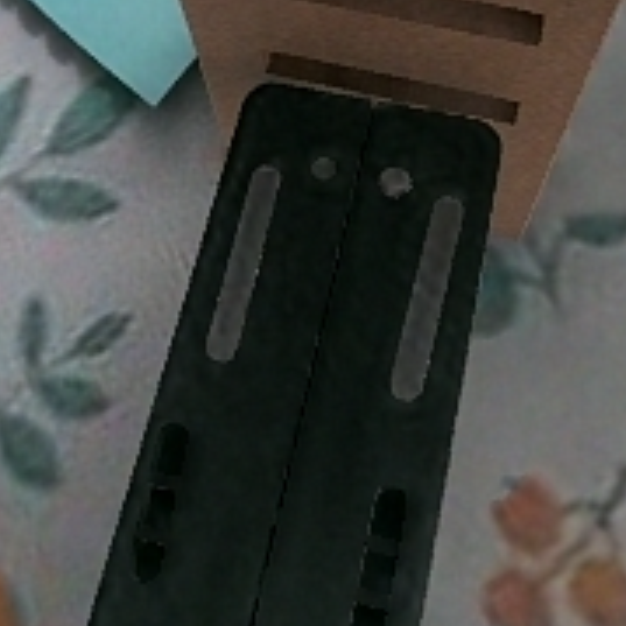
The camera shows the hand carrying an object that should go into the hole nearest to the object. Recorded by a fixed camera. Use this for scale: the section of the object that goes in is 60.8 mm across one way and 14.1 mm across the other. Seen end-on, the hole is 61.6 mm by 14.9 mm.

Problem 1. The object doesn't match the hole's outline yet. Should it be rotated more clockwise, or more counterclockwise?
It should be rotated more clockwise.
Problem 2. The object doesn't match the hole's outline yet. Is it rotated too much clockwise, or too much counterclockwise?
It's rotated too much counterclockwise.
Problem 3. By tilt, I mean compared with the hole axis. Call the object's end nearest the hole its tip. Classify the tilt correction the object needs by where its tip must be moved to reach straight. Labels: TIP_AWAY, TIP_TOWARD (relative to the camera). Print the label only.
TIP_TOWARD
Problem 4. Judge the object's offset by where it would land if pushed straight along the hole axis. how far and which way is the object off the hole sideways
1.3 mm left
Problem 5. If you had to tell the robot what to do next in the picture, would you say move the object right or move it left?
I'd say move it right.
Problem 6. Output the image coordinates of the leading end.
(376, 112)
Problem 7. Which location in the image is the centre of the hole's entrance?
(387, 86)
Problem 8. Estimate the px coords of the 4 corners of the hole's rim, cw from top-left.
(260, 48), (521, 101), (514, 125), (265, 73)
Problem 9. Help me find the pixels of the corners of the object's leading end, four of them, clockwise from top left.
(261, 79), (494, 121), (492, 145), (268, 103)
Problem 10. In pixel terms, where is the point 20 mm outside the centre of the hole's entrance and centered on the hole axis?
(370, 165)
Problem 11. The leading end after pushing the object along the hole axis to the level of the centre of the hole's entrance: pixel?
(381, 89)
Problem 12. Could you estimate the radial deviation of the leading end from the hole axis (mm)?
2.6
